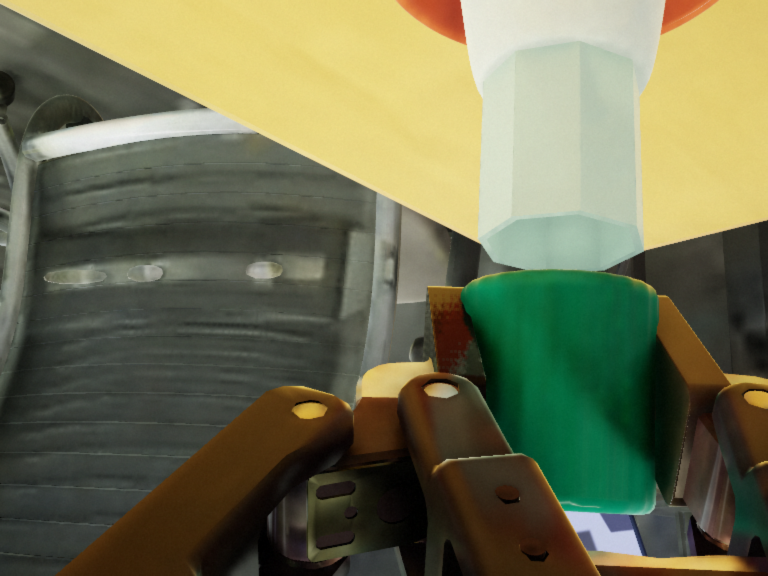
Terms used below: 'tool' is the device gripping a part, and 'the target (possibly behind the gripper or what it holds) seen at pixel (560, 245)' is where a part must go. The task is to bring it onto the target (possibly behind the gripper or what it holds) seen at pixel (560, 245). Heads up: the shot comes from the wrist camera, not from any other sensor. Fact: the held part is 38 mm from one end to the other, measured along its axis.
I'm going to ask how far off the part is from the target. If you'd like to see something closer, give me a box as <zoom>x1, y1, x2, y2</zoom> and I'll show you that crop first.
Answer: <zoom>290, 100, 740, 550</zoom>
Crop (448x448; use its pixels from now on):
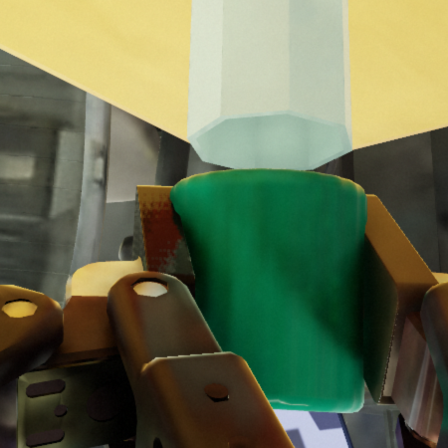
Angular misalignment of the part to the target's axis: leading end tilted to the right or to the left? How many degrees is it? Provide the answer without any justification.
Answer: right, 1.1°
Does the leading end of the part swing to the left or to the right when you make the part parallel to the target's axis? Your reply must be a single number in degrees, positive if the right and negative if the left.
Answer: -1.1
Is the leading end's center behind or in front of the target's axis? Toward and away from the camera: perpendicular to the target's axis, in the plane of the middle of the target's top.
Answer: behind
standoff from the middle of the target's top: 6 mm
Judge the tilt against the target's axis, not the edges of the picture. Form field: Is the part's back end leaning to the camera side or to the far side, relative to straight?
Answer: The back end leans 7.4° to the far side.
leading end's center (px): [266, 188]
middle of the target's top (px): [269, 145]
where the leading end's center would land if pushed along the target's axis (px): [266, 156]
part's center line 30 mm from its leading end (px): [263, 357]
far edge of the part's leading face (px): [267, 207]
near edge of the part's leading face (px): [266, 165]
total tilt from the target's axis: 7.5°
